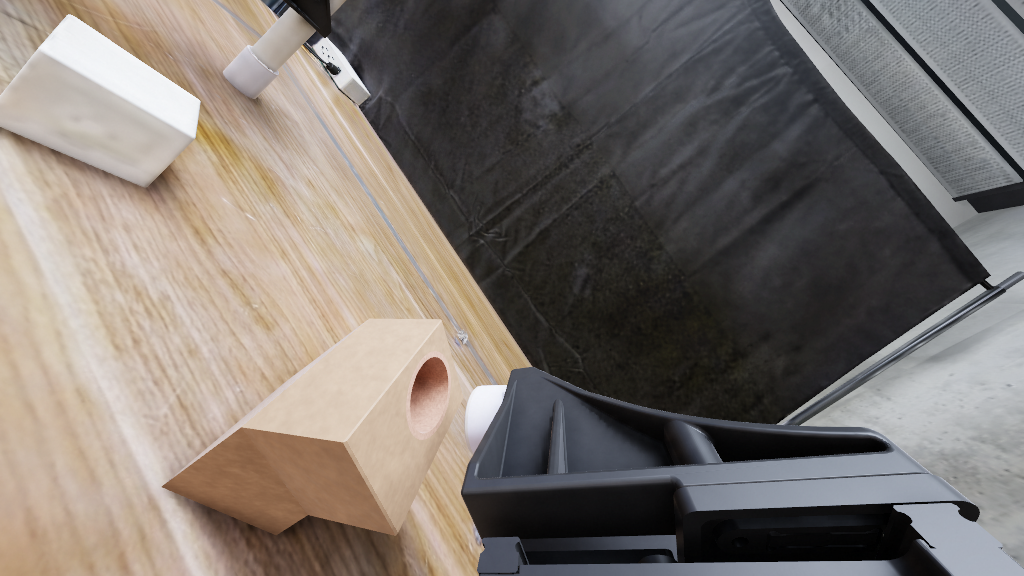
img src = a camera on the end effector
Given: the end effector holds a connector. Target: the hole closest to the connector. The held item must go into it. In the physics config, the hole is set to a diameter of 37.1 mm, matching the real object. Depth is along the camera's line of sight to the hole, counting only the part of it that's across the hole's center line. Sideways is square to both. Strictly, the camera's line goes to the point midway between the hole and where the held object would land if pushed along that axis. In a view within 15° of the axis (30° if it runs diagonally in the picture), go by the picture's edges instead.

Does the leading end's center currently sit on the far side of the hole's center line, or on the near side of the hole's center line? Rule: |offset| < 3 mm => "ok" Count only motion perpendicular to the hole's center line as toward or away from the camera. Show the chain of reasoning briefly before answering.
Leading end at (478,419), hole at (431,393)
Gap along the axis ≈ 23.5 mm
Pushed straight in, it lands at (438,415)
Its miss has a component of 10.4 px to the far side
Scale that way ≈ 0.92 px/mm
Offset = 10.4 / 0.92 = 11.3 mm
Answer: Far side
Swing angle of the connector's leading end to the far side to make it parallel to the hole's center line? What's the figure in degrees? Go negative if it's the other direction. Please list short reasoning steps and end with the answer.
If it were straight, the connector would be seen about 69° from end-on
It's seen about 65° from end-on
Its rear end leans 69 - 65 = 4° to the near side, so its leading end points to the far side
Answer: -4
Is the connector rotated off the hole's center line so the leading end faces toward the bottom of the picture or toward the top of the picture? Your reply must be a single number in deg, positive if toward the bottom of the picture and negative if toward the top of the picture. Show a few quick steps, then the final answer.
Leading end at (478,419)
10 mm back along its center line: (496,420)
If it were straight, that would be at (497,421)
The difference has a component of 1.8 px toward the top of the picture
At about 2.15 px/mm, that's 1.8 / 2.15 = 0.8 mm
Its rear end leans asin(0.8 / 10) = 5° that way, so its leading end points toward the bottom of the picture
Answer: +5
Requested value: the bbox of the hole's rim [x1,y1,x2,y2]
[410, 357, 448, 432]
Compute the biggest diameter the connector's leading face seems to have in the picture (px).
71
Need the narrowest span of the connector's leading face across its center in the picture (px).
28
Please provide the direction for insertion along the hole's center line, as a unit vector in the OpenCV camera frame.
[-0.96, 0.02, 0.27]
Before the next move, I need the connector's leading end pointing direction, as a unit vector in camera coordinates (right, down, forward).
[-0.94, 0.12, 0.31]
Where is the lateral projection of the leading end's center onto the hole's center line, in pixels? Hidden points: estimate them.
(473,397)
